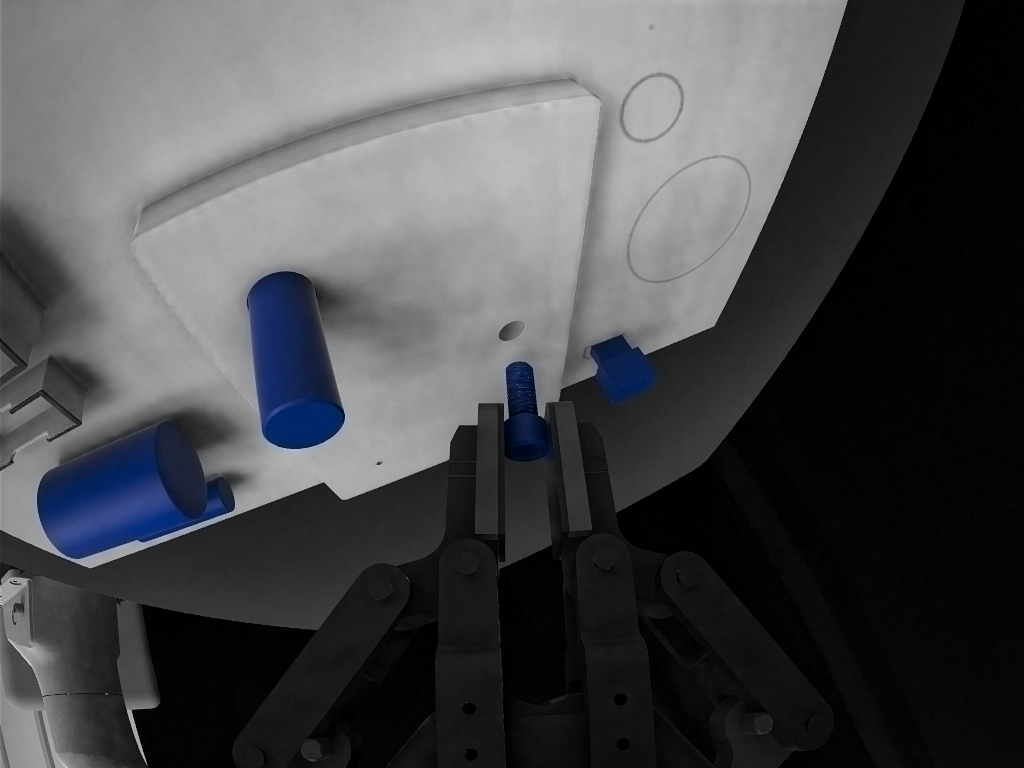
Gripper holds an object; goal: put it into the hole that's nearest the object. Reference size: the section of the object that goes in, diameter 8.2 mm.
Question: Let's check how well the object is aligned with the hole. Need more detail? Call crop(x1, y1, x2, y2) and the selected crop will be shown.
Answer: crop(460, 280, 630, 450)
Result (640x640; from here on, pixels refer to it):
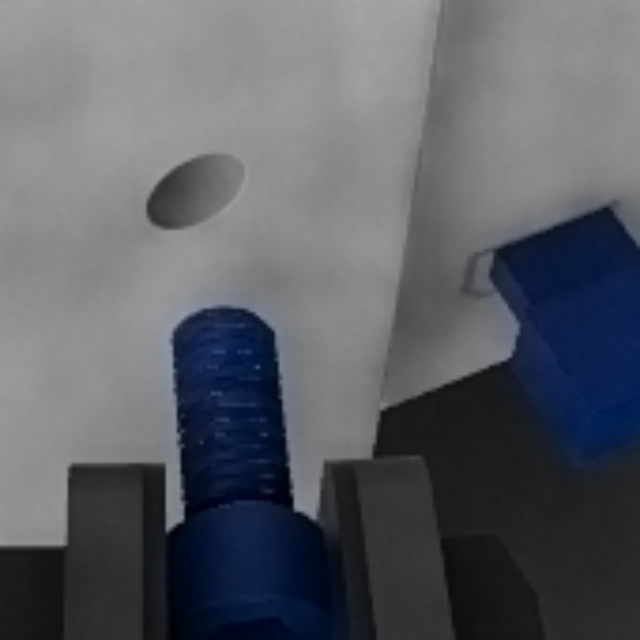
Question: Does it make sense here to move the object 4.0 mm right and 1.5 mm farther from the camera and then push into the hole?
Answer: Not yet. Tilt the object's back end 18 deg right and 12 deg farther from the camera, pivoting on its leading end. Then make that move, and push it straight in.
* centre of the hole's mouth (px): [197, 193]
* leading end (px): [223, 337]
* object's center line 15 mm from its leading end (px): [237, 493]
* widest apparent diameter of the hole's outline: 107 px
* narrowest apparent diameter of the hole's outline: 61 px
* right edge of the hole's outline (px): [244, 166]
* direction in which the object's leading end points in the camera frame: [-0.06, -0.79, 0.61]
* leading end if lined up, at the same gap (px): [271, 320]
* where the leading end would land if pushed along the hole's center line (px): [150, 208]
